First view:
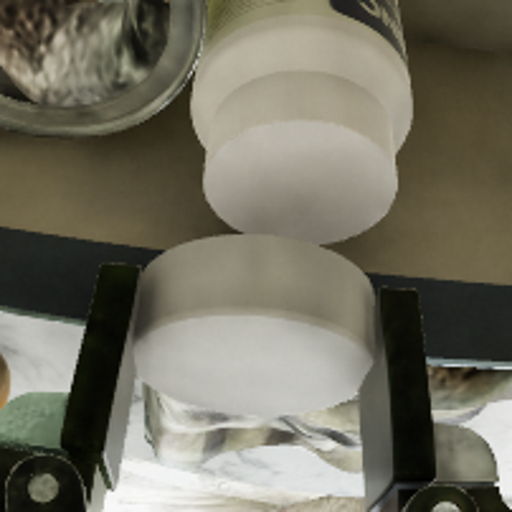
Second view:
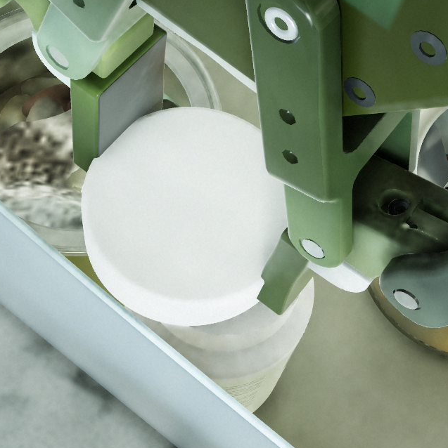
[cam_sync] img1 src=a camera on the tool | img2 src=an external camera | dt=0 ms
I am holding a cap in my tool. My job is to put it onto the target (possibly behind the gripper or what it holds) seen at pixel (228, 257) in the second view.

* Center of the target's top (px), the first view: x=300, y=190
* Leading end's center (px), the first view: x=255, y=301
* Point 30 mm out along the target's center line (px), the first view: x=296, y=315
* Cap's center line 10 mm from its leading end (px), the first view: x=252, y=346
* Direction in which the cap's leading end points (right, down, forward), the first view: [0.08, -0.73, 0.67]
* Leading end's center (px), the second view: x=190, y=227
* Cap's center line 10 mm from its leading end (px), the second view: x=192, y=210
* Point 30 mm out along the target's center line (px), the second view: x=240, y=209
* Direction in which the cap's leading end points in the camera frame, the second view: [-0.18, 0.40, 0.90]
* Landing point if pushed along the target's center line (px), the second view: x=185, y=263
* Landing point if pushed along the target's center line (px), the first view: x=262, y=210

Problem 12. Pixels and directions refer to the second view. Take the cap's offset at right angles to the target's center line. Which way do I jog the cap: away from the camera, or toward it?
away

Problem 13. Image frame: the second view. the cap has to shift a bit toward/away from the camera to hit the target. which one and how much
away, 4 mm

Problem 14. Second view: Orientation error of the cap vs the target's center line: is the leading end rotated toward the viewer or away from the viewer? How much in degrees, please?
1° away

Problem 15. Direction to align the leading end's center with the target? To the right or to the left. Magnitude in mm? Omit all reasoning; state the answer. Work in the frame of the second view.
10 mm right

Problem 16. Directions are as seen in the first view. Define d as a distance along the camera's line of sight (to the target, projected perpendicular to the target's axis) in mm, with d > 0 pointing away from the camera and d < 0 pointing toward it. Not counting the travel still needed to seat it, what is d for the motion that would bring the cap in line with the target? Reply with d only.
-8
